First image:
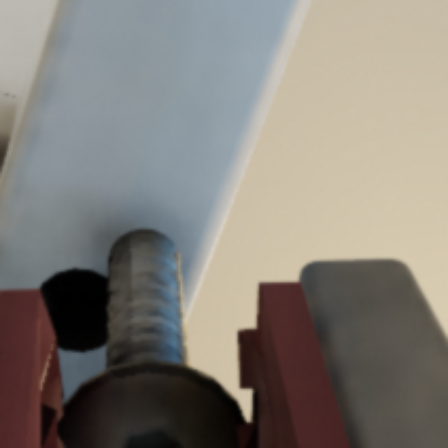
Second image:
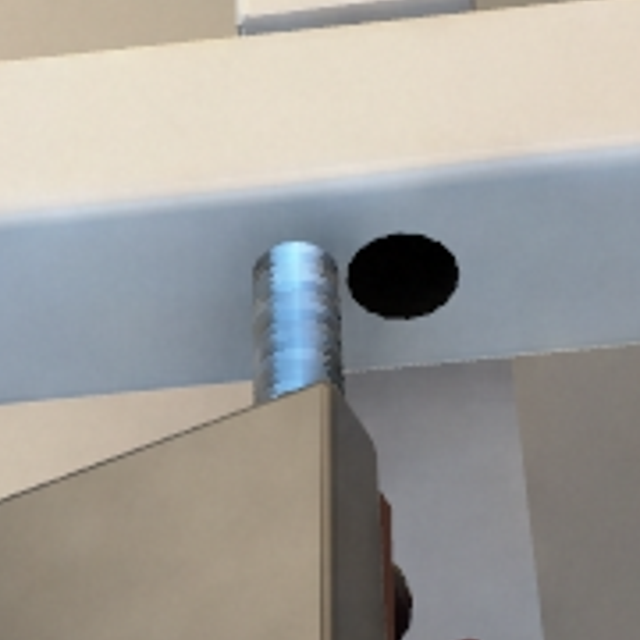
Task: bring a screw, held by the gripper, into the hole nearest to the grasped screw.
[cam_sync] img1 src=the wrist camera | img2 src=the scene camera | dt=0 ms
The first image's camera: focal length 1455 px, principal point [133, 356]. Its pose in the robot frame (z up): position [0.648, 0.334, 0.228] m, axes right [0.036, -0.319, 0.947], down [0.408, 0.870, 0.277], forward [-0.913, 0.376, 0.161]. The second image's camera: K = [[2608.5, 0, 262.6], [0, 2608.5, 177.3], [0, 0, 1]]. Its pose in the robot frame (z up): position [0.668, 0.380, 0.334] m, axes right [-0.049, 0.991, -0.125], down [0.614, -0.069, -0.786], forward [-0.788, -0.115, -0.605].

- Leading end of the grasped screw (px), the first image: [143, 258]
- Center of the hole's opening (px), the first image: [78, 310]
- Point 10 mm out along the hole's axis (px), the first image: [75, 378]
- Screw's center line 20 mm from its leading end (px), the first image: [148, 401]
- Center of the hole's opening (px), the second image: [403, 276]
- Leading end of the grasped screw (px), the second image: [295, 268]
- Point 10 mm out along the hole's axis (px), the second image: [412, 396]
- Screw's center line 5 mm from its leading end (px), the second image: [297, 328]
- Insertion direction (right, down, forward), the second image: [-0.01, -0.61, 0.79]
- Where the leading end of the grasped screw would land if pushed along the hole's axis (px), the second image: [295, 249]
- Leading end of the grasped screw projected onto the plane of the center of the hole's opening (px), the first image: [143, 248]

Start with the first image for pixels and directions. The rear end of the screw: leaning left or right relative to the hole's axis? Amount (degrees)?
0 deg

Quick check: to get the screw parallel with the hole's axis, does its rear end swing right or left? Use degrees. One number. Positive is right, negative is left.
0

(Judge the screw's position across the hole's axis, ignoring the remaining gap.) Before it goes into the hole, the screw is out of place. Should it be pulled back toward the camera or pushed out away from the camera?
Pushed out

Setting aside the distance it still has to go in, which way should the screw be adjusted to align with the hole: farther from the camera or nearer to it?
Farther

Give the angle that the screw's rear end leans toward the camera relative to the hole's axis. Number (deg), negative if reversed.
0

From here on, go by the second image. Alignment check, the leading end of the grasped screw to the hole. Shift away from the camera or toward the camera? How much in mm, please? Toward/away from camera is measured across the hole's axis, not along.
Away, 2 mm

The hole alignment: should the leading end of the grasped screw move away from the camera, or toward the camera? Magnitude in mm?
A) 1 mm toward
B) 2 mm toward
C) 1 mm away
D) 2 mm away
D

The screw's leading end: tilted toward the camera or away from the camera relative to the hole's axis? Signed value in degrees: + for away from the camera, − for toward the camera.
-1
